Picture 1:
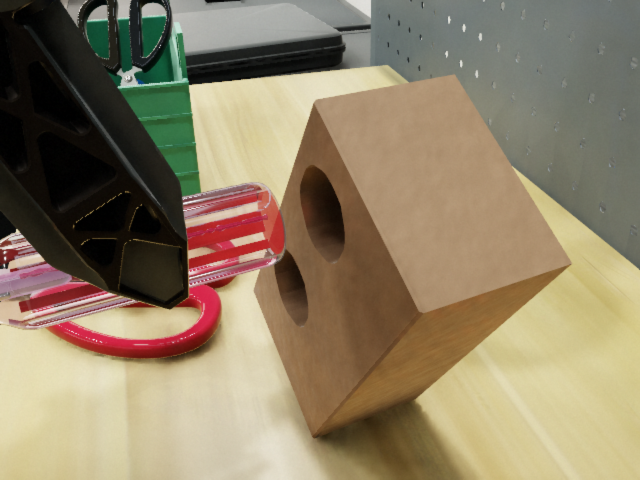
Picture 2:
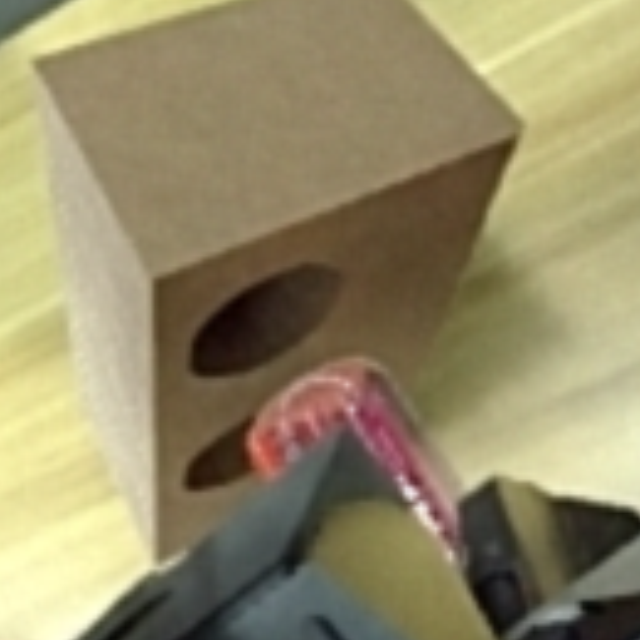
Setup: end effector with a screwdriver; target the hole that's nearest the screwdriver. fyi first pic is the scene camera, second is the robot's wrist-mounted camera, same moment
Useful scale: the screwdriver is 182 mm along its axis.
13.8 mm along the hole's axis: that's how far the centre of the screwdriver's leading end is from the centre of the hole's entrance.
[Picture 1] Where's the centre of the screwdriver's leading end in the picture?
(273, 220)
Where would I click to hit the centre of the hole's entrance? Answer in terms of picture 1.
(321, 214)
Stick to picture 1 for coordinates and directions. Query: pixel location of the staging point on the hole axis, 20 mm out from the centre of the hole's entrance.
(251, 232)
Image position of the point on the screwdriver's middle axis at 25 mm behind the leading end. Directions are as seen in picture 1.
(179, 244)
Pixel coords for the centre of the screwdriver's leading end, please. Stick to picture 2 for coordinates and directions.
(309, 398)
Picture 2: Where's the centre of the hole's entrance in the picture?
(267, 322)
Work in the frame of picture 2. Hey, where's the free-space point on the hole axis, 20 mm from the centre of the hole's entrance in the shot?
(337, 436)
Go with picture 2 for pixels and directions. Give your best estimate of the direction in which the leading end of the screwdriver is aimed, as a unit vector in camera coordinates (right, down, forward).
[-0.47, -0.69, 0.56]
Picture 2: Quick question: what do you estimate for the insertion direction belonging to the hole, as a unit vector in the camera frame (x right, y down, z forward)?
[-0.46, -0.69, 0.55]
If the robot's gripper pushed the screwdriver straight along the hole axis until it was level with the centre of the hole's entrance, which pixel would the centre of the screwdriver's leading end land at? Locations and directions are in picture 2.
(262, 320)
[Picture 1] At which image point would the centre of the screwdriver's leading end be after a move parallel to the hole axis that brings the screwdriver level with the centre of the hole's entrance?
(321, 208)
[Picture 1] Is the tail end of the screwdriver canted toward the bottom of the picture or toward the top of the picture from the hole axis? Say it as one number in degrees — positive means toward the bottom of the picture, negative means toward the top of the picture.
-0.1
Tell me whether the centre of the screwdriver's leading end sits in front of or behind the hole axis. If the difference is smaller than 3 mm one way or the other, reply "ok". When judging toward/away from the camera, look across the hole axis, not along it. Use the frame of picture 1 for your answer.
ok
